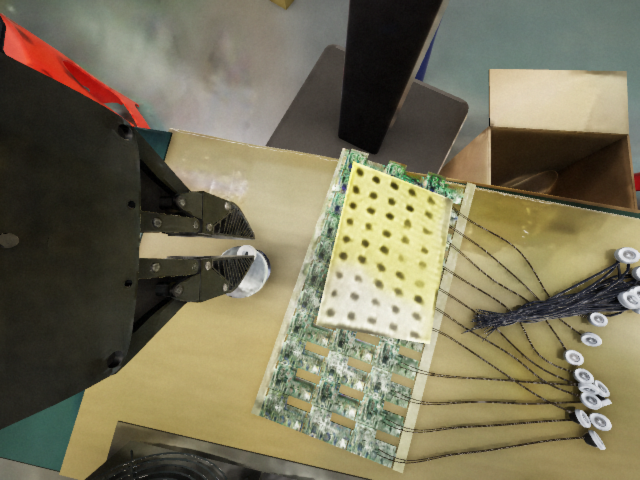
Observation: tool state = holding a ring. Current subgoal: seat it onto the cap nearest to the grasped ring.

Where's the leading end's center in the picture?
[247, 254]
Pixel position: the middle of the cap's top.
[239, 271]
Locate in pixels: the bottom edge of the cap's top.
[234, 298]
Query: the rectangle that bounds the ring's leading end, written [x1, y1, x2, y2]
[239, 245, 256, 263]
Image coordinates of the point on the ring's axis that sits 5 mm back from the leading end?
[245, 253]
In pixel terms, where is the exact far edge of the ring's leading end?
[239, 253]
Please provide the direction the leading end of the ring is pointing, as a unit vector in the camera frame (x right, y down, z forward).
[0.19, 0.17, 0.97]
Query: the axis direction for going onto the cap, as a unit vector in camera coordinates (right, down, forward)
[0.03, 0.15, 0.99]
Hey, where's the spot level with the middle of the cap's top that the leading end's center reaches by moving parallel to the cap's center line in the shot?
[250, 255]
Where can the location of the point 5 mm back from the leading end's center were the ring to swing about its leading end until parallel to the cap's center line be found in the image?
[245, 254]
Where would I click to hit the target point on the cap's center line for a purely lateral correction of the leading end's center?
[236, 271]
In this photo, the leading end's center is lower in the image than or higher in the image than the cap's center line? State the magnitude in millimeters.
higher, 16 mm
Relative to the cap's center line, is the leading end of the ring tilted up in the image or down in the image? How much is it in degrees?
Unclear from this view: somewhere between 14 deg up and 21 deg down. A closer look or another angle would help.
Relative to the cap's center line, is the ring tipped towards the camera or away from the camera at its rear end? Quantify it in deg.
Unclear from this view: probably between 8 deg towards and 27 deg away. A closer look or another angle would help.
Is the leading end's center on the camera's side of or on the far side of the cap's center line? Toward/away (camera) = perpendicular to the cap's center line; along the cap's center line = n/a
camera's side
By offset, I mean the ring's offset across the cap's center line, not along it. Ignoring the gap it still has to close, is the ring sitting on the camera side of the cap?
Yes
